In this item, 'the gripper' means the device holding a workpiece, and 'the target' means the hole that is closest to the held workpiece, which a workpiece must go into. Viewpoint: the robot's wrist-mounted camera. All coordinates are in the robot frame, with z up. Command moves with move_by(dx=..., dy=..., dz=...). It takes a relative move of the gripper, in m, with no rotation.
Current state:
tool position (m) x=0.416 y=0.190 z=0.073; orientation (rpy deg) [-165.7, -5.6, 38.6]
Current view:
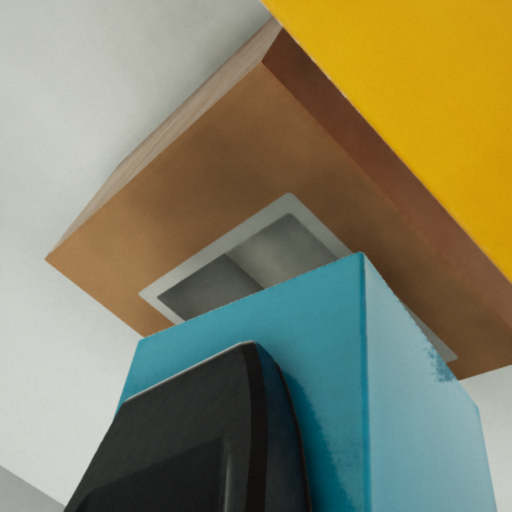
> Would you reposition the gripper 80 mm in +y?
move_by(dx=0.000, dy=0.080, dz=0.000)
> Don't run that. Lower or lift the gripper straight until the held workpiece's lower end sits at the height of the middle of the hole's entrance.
move_by(dx=0.000, dy=0.000, dz=-0.020)
